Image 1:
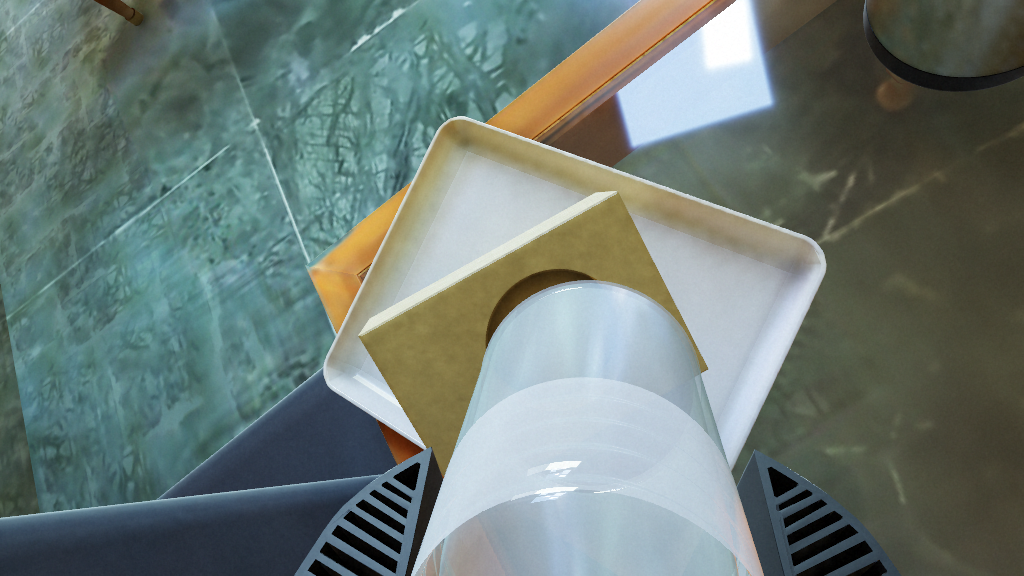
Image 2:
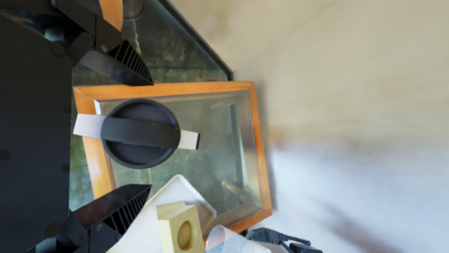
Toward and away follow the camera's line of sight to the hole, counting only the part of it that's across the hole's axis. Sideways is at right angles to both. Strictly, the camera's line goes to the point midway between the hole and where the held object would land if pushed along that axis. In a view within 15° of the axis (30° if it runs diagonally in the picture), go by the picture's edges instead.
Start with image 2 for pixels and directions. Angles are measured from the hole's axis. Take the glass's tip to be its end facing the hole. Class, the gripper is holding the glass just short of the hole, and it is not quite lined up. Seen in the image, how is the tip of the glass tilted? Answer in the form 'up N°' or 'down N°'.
up 12.9°

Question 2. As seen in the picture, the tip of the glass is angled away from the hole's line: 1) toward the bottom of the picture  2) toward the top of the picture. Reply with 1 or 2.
2

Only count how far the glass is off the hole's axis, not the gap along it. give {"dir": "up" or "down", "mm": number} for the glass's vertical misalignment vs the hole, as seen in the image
{"dir": "down", "mm": 9}

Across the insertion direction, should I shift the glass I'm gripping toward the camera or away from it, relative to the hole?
I should shift it away from the camera.

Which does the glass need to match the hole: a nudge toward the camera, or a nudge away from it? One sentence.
It needs a nudge away from the camera.
